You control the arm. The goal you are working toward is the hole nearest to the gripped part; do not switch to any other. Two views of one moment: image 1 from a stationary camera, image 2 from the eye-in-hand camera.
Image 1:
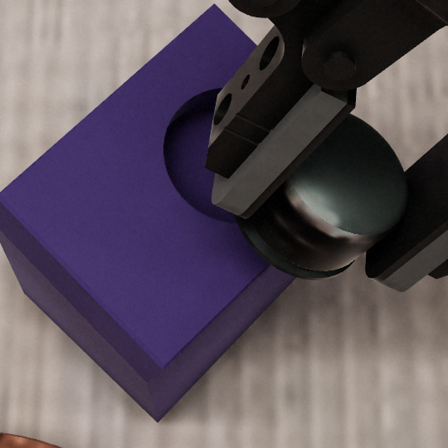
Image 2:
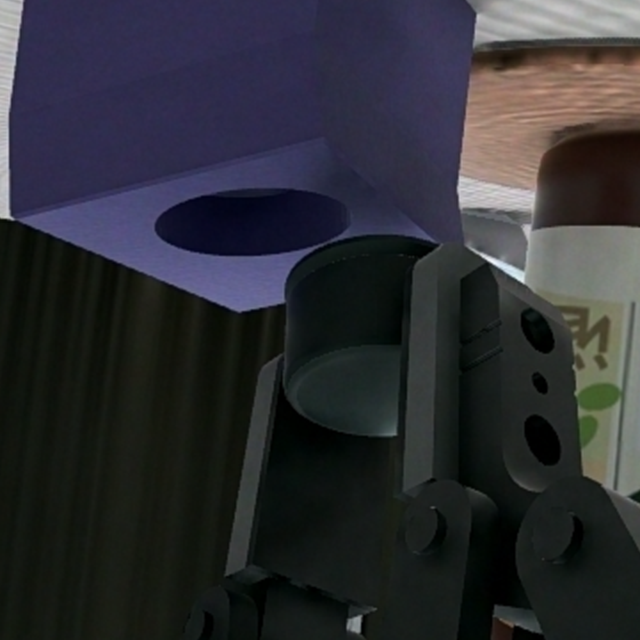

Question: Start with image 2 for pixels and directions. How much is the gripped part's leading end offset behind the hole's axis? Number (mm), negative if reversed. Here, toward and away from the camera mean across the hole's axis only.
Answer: -1.7
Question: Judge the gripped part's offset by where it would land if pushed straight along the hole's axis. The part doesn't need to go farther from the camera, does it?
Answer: Yes, it does.
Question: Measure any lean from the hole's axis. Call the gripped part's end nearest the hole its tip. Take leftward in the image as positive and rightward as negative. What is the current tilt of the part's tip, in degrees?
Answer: -6°
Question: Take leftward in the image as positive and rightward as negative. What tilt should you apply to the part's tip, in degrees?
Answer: 6°
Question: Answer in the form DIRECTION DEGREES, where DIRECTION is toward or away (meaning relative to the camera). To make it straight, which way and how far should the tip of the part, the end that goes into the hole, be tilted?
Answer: toward 18
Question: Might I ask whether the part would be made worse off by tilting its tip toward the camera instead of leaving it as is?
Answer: No
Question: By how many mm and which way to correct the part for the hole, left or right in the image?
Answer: 18.5 mm left
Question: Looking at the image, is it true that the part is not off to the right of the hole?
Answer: No
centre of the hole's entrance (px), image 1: [233, 154]
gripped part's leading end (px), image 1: [296, 212]
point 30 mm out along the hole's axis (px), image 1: [277, 100]
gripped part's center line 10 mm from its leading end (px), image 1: [324, 188]
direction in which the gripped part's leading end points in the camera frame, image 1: [-0.36, 0.44, 0.82]
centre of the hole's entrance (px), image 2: [255, 225]
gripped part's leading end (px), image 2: [382, 293]
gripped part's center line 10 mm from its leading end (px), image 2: [382, 349]
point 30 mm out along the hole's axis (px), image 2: [269, 415]
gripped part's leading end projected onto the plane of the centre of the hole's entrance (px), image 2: [373, 212]
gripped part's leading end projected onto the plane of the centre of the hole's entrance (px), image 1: [275, 231]
